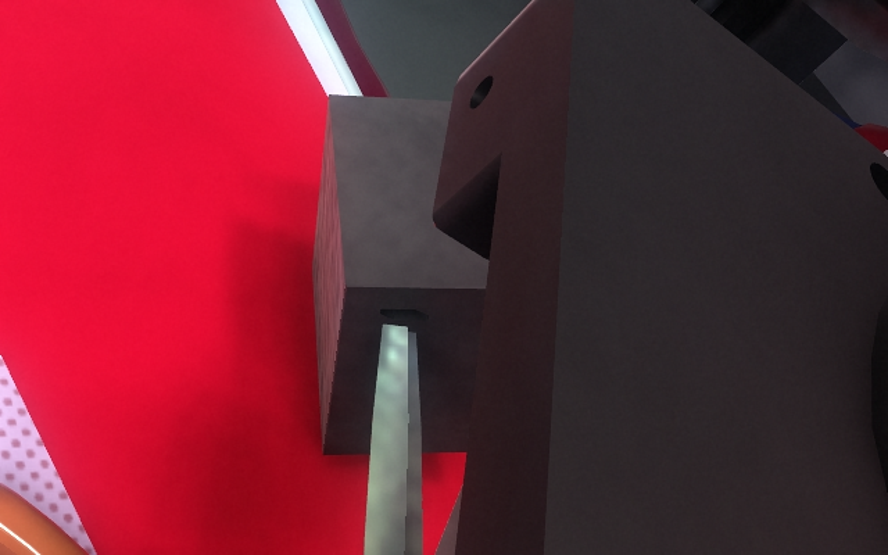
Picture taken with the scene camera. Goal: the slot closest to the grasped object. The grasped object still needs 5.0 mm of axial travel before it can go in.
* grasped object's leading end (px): [399, 329]
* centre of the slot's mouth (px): [404, 314]
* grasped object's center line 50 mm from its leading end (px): [393, 544]
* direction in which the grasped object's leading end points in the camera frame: [-0.02, -0.64, 0.77]
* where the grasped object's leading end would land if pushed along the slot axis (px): [396, 310]
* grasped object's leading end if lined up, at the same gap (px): [407, 333]

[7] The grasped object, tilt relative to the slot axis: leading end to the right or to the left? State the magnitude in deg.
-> right, 6 degrees

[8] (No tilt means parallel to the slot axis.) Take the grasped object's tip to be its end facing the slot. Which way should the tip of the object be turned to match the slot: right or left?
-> Left

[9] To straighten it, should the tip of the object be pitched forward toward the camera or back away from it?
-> The tip should be pitched forward toward the camera.

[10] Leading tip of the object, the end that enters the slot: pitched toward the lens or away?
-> Away

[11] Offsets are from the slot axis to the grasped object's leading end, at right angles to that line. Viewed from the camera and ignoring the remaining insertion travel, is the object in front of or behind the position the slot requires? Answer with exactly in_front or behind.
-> in_front

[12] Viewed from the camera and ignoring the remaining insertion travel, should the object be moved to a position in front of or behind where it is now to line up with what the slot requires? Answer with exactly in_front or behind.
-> behind
